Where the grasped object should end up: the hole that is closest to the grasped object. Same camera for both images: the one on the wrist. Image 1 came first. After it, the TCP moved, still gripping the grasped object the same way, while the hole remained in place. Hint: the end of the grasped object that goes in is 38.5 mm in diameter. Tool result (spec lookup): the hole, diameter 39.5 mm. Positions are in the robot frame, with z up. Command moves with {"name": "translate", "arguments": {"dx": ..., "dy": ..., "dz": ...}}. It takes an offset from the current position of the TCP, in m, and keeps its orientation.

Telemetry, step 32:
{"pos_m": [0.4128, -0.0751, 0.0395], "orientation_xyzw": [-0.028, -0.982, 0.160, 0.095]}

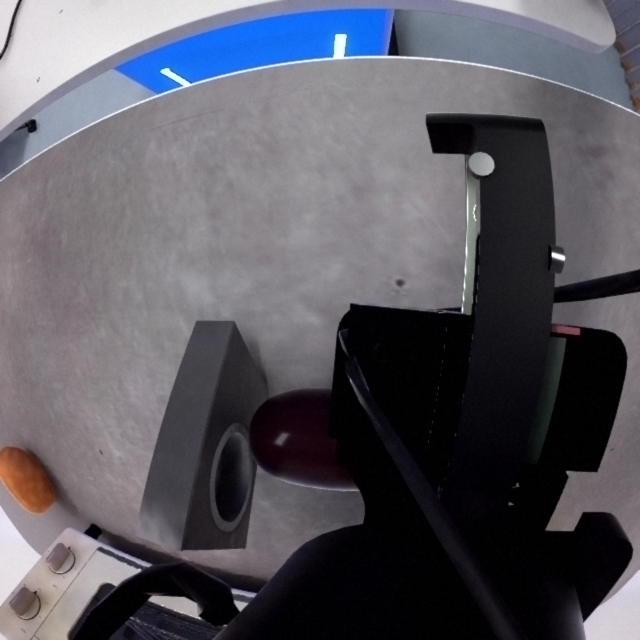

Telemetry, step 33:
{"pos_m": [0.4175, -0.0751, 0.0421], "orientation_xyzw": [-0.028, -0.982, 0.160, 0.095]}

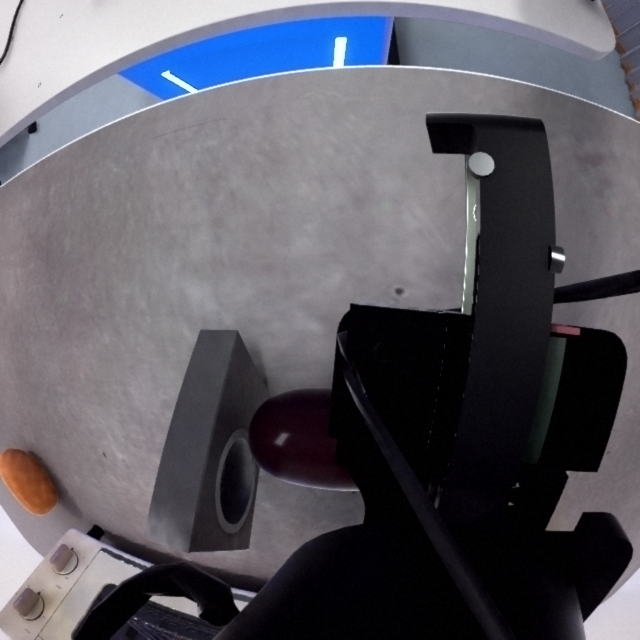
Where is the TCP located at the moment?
[0.4175, -0.0751, 0.0421]
